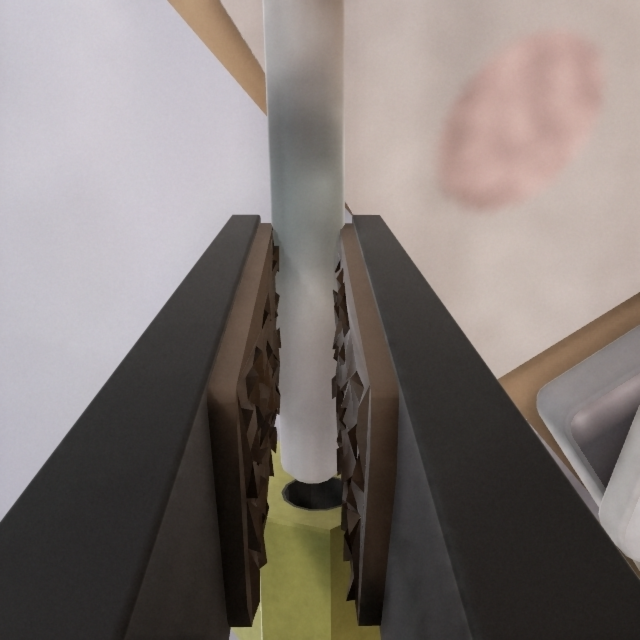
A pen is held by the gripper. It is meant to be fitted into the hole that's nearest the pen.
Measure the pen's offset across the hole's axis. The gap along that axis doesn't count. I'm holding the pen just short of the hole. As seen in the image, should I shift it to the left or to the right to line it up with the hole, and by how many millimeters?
To the right, 0.8 mm
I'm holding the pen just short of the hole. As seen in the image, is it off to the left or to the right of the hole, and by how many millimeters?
To the left, 0.8 mm
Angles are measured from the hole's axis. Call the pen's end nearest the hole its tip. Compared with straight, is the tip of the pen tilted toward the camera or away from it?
The tip is tilted 7° away from the camera.
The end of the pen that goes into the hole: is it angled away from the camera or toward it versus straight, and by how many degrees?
Away from the camera, 7°
